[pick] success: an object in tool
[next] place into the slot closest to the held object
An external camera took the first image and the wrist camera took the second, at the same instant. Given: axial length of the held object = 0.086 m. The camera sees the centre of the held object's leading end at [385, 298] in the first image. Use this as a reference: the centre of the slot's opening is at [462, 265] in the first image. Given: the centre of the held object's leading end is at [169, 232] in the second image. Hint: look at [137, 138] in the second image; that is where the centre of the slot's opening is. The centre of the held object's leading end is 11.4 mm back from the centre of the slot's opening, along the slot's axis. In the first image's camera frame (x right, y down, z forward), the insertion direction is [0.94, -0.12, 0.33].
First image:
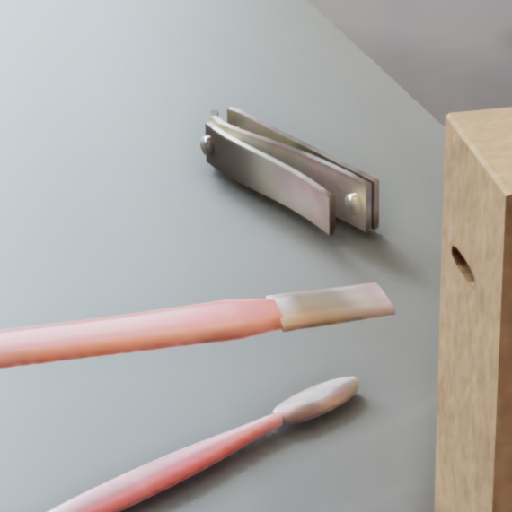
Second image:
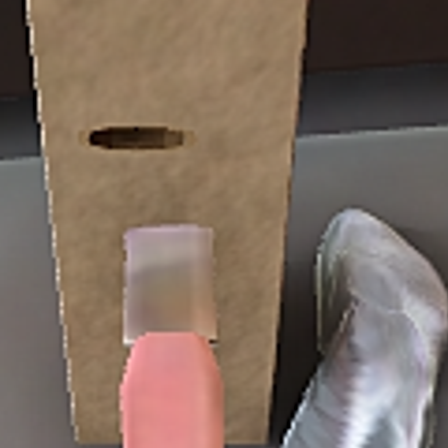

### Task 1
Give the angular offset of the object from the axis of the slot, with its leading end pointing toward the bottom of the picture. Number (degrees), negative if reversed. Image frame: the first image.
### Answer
0

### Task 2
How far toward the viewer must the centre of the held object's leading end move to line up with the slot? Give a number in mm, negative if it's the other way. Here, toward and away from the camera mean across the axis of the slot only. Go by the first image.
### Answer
-2.1

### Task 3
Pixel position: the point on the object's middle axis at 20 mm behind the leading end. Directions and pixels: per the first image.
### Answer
[231, 318]

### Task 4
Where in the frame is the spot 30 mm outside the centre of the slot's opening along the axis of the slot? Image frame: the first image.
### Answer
[236, 292]

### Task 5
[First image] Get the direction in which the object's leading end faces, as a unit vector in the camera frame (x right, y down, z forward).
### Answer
[0.93, -0.13, 0.34]

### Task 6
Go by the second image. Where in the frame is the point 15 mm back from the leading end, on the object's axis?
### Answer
[170, 345]

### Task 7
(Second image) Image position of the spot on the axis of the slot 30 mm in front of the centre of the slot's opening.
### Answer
[129, 360]

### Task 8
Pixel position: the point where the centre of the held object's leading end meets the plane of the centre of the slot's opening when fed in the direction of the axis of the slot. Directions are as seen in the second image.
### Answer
[170, 154]

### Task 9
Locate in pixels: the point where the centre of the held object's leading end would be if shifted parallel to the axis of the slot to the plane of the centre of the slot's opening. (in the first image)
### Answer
[470, 288]
